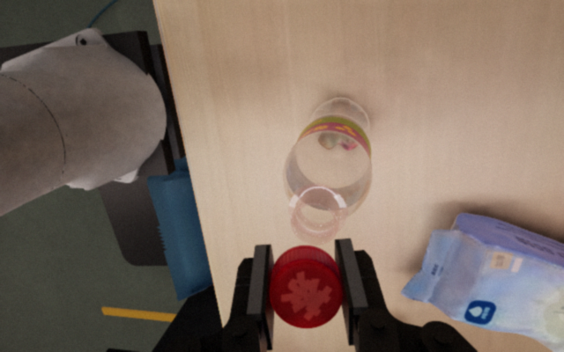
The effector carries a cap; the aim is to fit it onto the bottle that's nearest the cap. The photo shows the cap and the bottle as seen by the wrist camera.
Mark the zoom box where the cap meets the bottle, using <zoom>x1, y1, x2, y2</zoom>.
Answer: <zoom>220, 170, 370, 320</zoom>
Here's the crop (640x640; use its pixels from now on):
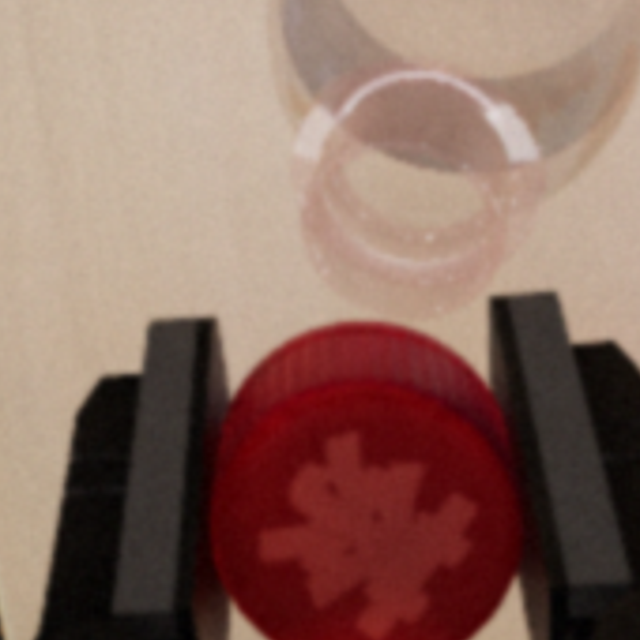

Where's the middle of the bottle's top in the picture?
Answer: (401, 232)

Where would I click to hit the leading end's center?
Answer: (363, 459)

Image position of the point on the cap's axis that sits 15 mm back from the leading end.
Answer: (367, 527)

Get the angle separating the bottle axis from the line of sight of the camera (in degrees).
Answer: 29°

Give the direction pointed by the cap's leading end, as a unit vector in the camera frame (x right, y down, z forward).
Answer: [0.05, -0.13, 0.99]

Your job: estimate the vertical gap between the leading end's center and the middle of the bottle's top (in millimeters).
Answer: 35.0 mm

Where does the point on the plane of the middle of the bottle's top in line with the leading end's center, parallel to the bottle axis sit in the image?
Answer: (404, 283)

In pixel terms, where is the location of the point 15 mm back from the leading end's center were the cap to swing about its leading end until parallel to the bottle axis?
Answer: (340, 559)

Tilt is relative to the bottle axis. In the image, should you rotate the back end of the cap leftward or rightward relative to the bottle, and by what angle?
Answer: Leftward, 6°

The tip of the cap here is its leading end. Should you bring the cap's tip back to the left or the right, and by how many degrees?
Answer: The right, 6°

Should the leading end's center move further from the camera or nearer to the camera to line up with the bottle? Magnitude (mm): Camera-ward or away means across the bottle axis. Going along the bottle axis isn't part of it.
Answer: Nearer, 6.9 mm

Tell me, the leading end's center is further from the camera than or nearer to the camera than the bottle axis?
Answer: Further

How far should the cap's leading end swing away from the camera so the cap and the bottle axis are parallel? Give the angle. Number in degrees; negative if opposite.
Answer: -15

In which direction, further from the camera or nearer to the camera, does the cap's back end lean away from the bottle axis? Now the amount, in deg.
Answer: Nearer, 15°

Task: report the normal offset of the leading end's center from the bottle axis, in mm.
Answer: 7.1 mm
